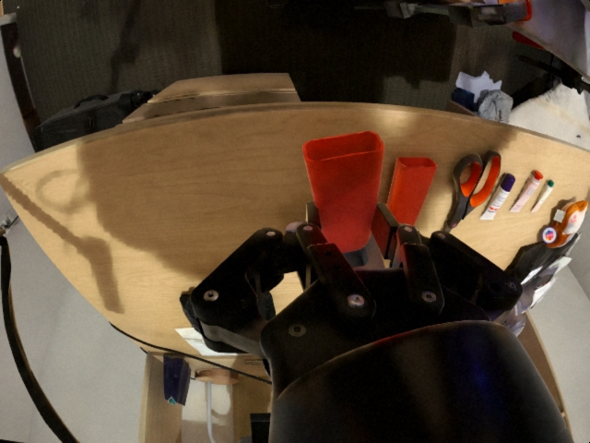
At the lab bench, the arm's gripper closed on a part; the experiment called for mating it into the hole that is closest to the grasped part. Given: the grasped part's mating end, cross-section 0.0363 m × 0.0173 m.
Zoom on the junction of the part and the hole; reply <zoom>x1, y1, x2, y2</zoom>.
<zoom>260, 110, 460, 310</zoom>
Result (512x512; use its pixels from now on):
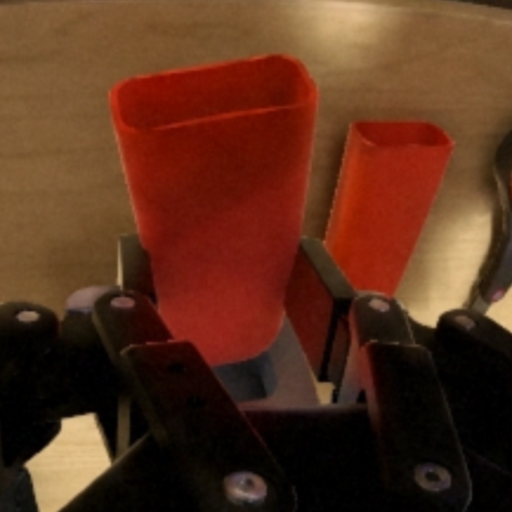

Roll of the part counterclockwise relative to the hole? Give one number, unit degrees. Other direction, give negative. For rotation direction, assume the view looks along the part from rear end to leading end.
-1

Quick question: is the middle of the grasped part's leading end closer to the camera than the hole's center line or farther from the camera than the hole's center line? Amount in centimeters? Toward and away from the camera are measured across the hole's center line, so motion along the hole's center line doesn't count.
1.04 cm farther

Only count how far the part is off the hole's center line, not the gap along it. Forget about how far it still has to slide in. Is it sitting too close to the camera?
No

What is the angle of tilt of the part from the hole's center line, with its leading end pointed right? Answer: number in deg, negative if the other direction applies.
6

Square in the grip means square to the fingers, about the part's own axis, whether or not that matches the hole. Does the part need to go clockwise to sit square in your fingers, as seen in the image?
Yes

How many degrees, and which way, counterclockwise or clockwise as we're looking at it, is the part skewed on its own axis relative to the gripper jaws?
7 degrees counterclockwise

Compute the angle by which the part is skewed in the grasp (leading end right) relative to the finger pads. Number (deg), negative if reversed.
10

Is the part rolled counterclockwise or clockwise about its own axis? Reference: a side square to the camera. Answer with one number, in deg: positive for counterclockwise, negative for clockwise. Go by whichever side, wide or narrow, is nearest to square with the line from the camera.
11

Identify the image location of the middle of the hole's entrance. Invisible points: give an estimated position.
(216, 377)

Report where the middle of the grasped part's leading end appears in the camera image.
(222, 346)

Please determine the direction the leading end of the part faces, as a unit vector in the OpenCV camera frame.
[0.18, 0.57, 0.80]

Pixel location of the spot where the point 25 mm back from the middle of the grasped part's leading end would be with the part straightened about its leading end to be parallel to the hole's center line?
(230, 305)

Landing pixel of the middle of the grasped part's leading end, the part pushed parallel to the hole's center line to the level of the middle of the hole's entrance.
(222, 350)
